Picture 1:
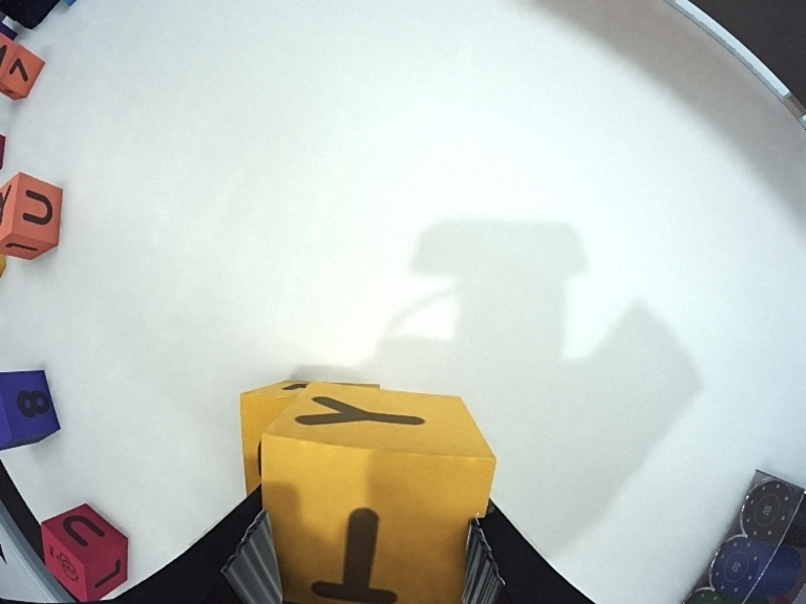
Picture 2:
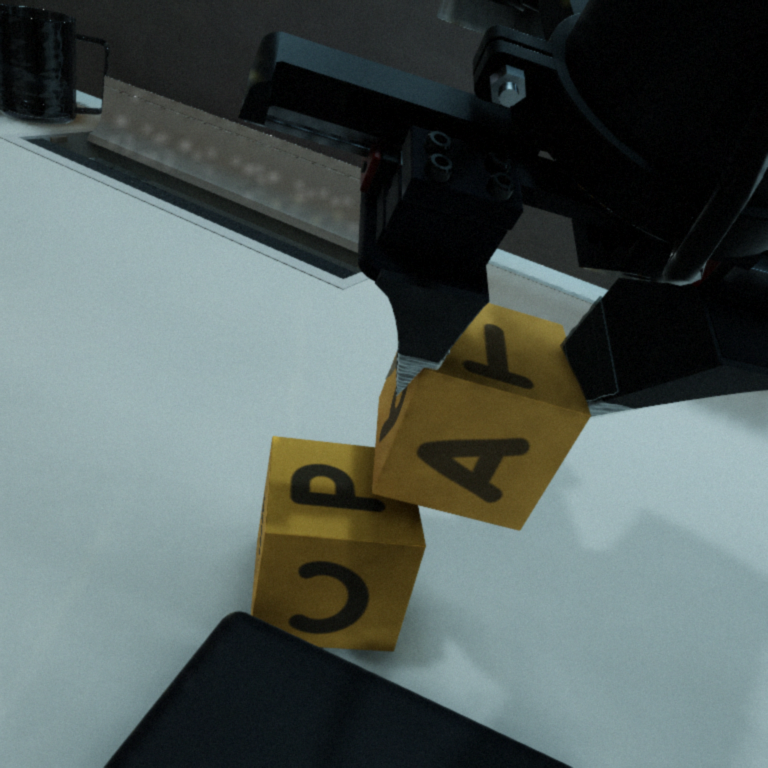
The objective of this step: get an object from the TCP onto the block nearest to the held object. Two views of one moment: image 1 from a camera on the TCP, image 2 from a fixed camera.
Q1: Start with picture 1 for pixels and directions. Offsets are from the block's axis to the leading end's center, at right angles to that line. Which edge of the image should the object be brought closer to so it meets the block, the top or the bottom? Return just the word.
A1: bottom

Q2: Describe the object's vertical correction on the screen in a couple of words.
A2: Move it down

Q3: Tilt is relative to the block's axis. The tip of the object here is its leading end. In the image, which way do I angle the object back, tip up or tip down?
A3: Tip down

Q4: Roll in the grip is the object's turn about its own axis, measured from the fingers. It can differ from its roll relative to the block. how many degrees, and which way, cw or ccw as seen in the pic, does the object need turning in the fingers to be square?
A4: 6° ccw

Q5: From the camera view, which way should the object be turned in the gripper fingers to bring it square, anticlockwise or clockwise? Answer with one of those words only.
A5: anticlockwise

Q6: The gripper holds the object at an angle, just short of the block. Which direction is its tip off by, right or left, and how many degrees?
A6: Left, 6 degrees

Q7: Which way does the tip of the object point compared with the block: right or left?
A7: Left

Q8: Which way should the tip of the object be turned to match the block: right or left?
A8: Right

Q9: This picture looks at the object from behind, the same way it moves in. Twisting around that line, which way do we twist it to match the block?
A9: Counterclockwise.

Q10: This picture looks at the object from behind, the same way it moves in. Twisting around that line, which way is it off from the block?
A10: Clockwise.

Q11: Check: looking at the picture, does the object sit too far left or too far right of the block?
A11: Too far right
